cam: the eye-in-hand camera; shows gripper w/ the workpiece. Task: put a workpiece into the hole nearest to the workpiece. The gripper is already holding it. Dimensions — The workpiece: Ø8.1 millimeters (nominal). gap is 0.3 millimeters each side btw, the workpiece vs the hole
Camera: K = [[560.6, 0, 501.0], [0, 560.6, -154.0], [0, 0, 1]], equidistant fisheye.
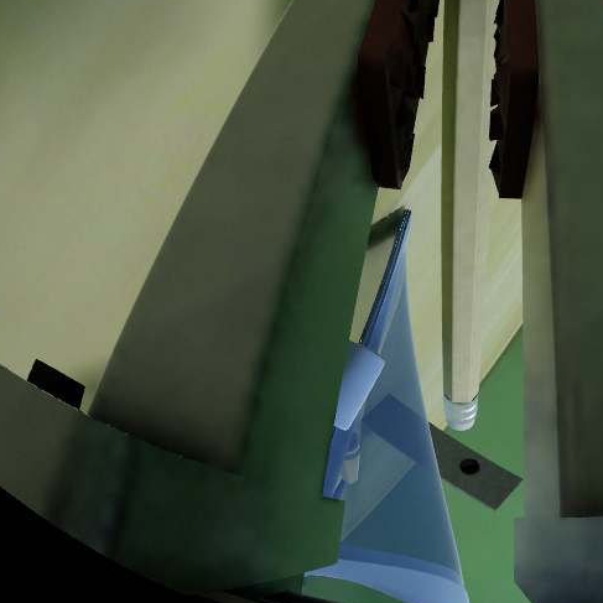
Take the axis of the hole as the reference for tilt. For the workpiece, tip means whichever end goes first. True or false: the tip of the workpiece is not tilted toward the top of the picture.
True

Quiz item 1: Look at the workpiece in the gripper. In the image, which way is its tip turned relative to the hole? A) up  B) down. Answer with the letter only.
B
